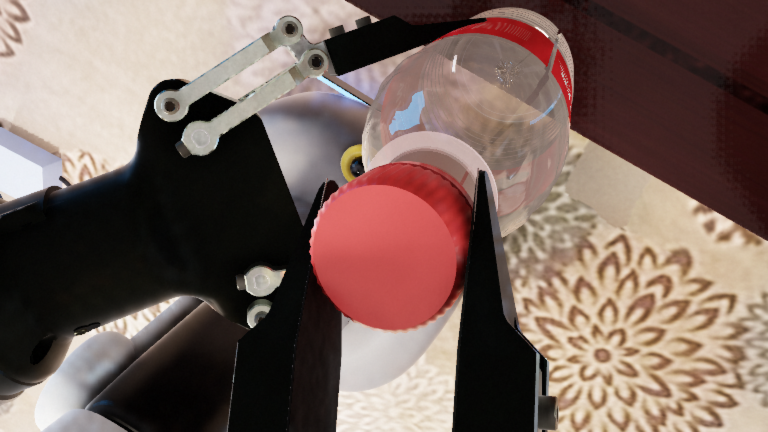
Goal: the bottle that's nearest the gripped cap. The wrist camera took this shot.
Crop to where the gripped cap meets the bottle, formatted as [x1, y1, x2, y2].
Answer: [330, 120, 590, 380]
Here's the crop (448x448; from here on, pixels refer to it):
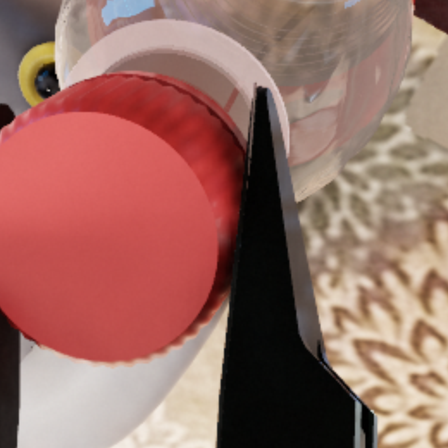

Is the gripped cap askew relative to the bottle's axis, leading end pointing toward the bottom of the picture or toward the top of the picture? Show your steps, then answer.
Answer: Leading end at [135, 197]
10 mm back along its center line: [111, 220]
If it were straight, that would be at [113, 232]
The difference has a component of 11.4 px toward the top of the picture
At about 8.15 px/mm, that's 11.4 / 8.15 = 1.4 mm
Its rear end leans asin(1.4 / 10) = 8° that way, so its leading end points toward the bottom of the picture
Answer: Down
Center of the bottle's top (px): [168, 138]
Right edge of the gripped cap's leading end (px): [263, 213]
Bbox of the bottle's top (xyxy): [55, 23, 287, 246]
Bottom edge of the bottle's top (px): [165, 246]
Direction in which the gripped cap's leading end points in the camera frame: [0.31, -0.23, 0.92]
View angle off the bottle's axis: 24°
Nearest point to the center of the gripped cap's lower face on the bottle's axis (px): [129, 198]
